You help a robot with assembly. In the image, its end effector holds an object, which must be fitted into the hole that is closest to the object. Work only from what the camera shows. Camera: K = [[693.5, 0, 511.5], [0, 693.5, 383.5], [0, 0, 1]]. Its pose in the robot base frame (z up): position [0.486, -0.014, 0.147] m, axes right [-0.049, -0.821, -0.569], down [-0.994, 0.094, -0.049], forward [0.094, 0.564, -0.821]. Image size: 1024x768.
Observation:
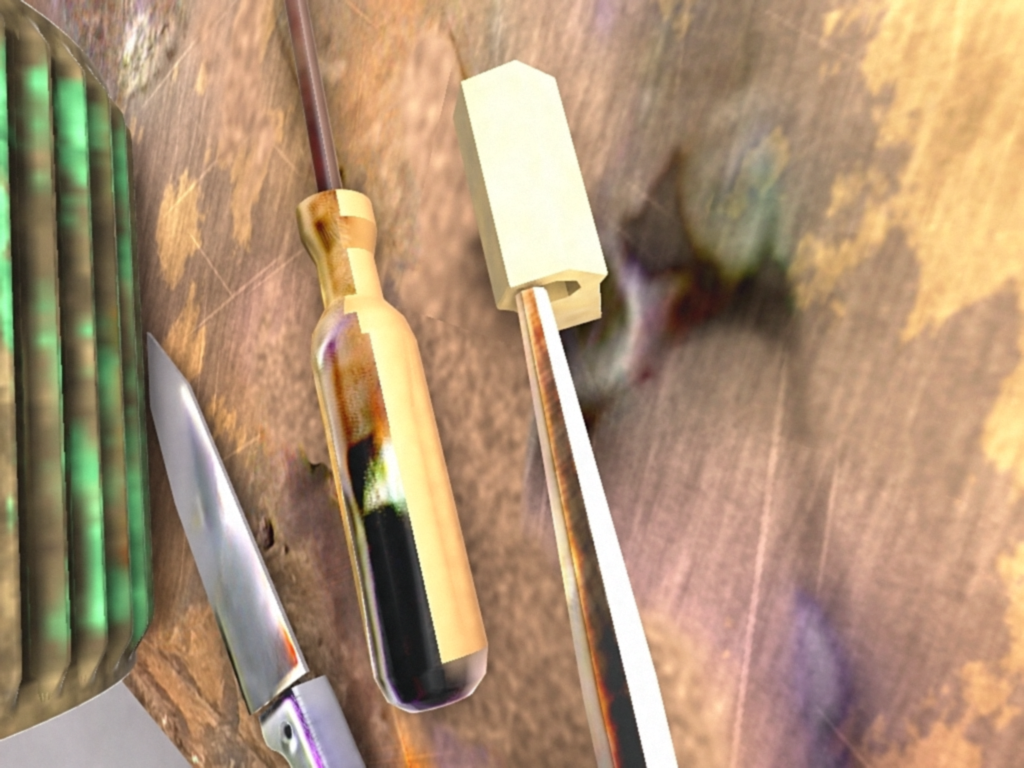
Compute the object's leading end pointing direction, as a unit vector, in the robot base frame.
[0.98, 0.18, 0.01]
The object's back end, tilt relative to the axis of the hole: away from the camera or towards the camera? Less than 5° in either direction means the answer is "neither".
neither
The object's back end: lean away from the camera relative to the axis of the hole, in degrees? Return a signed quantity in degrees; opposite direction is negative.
1
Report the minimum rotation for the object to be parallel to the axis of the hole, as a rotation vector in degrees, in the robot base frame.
[0, 1, 2]
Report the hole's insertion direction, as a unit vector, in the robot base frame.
[0.98, 0.21, 0.00]
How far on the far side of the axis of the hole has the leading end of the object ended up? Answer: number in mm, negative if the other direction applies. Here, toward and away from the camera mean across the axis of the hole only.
-6
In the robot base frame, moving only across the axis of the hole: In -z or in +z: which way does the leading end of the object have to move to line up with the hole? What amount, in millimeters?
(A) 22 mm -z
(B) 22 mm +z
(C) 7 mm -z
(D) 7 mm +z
C
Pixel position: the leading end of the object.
(531, 293)
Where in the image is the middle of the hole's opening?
(551, 292)
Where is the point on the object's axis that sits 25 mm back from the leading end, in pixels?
(560, 423)
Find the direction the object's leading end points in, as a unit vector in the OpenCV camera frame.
[-0.21, -0.96, 0.19]
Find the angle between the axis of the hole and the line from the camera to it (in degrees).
71
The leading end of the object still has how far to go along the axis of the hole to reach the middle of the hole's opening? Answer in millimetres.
1 mm
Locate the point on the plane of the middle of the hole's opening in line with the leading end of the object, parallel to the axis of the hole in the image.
(529, 288)
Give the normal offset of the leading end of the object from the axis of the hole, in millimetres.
7
